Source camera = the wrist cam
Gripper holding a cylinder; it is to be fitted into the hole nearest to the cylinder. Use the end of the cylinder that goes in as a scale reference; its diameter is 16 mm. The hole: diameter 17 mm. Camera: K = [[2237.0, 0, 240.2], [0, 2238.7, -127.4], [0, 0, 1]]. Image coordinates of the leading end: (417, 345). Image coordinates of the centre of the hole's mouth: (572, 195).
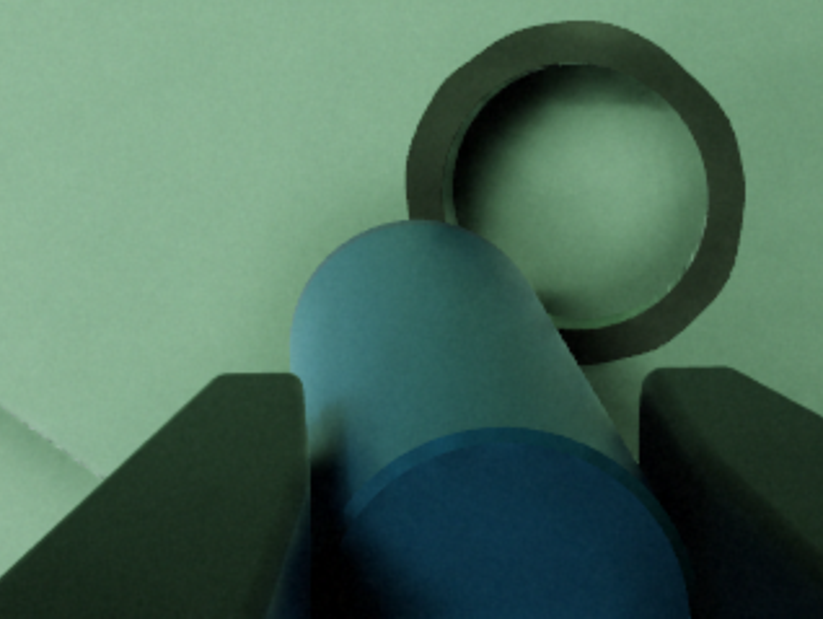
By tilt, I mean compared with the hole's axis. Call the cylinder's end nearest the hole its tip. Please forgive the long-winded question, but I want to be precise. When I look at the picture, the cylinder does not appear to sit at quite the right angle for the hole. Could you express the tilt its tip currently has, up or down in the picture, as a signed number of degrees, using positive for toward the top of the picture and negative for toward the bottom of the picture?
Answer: +6.6°
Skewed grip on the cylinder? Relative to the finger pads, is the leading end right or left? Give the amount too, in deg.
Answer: right, 0.1°
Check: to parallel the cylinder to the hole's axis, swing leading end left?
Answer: no
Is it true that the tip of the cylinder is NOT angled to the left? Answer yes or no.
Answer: no
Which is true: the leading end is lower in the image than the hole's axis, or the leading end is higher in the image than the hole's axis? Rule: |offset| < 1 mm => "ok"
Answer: lower
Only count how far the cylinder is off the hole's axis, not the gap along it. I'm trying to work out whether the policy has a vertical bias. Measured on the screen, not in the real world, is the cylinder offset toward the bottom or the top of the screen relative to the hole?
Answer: Bottom
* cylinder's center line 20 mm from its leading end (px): (443, 429)
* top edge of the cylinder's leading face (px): (417, 217)
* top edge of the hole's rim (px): (570, 61)
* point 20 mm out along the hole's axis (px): (556, 210)
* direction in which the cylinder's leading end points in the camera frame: [0.01, -0.01, 1.00]
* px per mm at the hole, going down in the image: 15.6
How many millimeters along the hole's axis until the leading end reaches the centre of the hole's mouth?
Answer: Can't tell exactly from nearly end-on: roughly 3 to 19 mm. A side view would help.
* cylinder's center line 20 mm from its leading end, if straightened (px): (375, 385)
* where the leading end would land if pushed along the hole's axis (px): (427, 336)
